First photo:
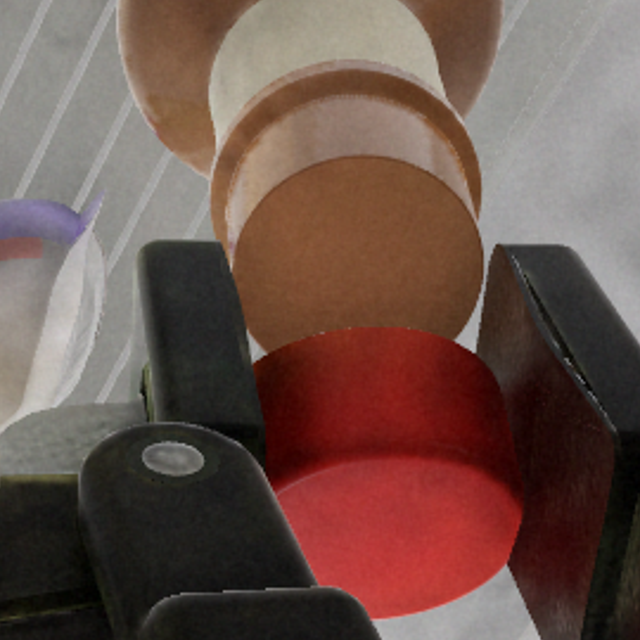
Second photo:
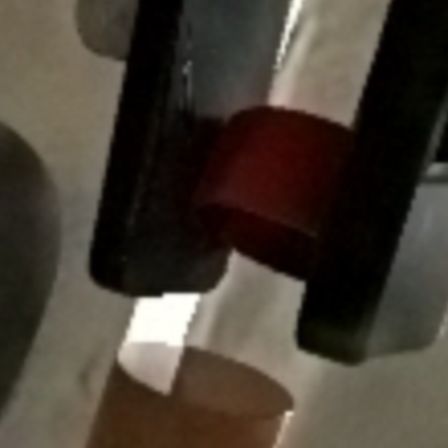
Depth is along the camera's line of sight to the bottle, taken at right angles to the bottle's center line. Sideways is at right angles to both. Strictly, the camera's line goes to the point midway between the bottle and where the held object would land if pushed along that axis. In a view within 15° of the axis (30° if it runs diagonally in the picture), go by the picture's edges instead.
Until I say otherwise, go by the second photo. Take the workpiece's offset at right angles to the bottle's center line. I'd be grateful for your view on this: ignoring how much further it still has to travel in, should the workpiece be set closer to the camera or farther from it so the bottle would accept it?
closer

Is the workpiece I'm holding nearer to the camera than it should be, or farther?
It's farther than it should be.

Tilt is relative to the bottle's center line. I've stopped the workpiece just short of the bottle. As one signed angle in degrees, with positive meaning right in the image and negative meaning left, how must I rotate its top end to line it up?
-7°

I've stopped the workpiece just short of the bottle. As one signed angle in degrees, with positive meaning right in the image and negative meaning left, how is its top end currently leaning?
7°

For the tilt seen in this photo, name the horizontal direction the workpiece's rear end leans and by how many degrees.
Right, 7°

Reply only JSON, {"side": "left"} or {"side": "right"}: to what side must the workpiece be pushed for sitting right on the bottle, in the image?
{"side": "left"}

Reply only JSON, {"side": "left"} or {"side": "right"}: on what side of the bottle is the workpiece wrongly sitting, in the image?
{"side": "right"}

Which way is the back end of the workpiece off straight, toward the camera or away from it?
Away from the camera, by 24°.

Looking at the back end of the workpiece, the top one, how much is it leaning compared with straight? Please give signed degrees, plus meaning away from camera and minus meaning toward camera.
+24°

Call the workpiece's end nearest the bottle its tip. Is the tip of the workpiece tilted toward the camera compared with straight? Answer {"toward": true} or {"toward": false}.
{"toward": true}
